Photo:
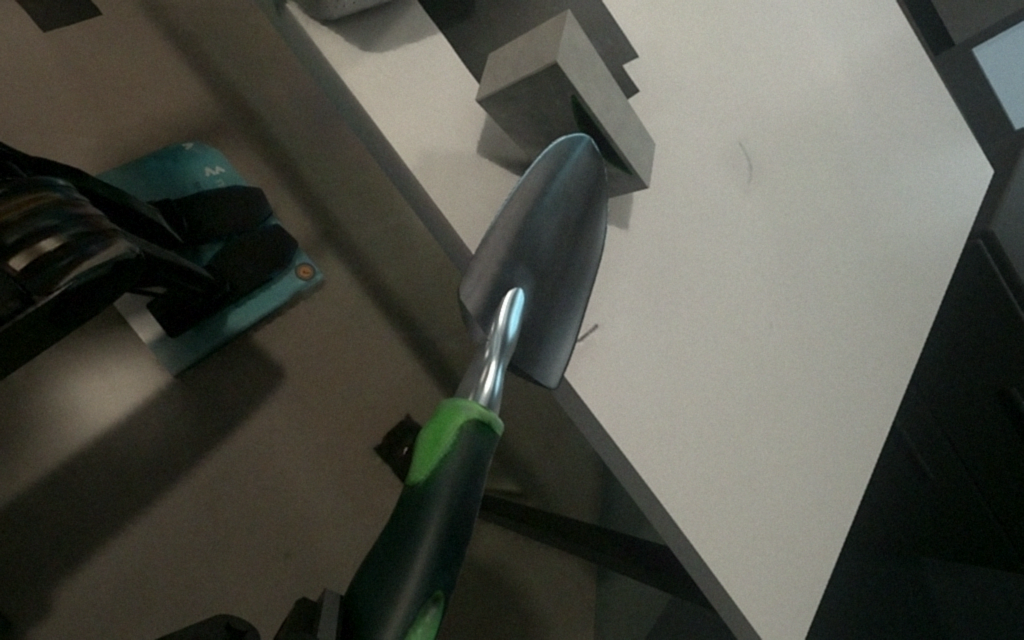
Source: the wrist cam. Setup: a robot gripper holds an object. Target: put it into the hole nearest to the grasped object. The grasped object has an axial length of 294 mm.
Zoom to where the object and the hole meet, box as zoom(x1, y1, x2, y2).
zoom(250, 0, 800, 550)
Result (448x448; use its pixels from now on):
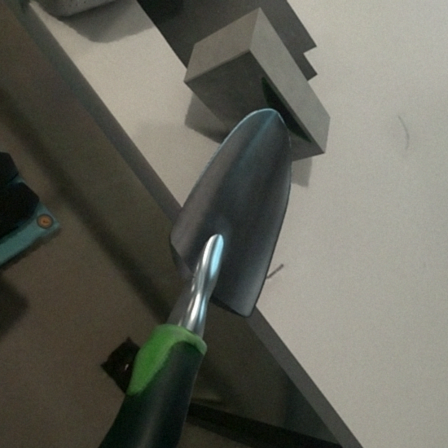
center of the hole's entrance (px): (283, 114)

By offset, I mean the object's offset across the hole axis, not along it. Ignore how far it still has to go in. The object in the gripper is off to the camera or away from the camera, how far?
Away from the camera, 1.9 mm.

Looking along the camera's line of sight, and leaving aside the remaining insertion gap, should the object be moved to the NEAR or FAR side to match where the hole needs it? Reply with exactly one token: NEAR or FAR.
NEAR
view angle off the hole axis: 48.5°
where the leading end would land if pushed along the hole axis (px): (282, 116)

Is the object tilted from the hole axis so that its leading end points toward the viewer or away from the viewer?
away
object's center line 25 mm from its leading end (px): (269, 145)
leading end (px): (282, 119)
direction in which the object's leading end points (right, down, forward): [0.40, -0.81, 0.43]
